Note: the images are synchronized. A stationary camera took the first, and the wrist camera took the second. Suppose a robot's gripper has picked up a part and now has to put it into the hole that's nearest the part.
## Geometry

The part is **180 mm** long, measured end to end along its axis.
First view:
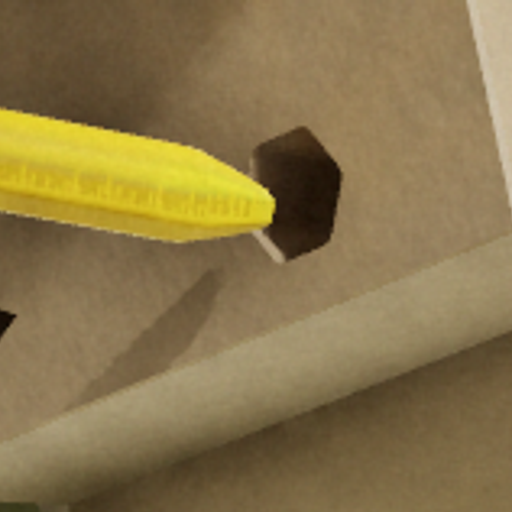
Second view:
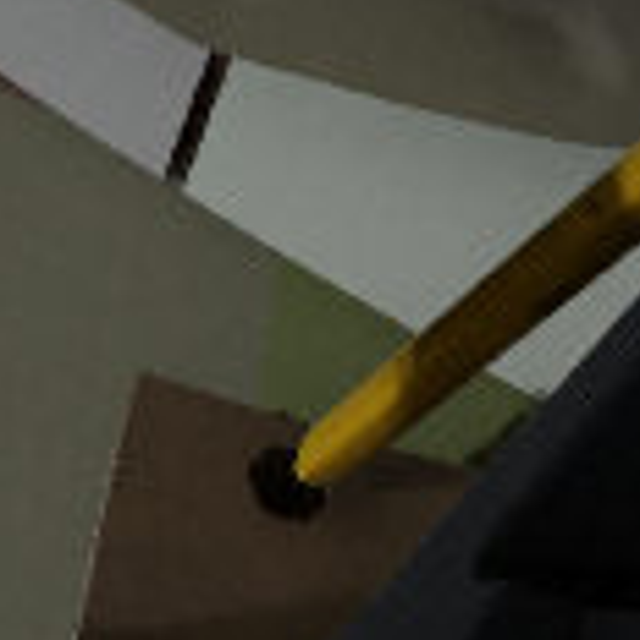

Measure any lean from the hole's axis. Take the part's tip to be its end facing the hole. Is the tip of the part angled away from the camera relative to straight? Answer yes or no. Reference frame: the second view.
yes
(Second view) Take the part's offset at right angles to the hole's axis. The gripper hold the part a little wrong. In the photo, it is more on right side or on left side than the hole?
Right side
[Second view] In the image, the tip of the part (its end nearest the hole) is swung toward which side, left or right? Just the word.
left
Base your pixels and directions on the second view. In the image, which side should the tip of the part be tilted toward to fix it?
Right
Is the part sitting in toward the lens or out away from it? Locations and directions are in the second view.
out
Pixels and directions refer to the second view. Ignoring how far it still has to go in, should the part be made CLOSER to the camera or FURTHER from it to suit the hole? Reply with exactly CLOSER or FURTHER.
CLOSER
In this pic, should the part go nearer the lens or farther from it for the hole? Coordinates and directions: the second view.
Nearer
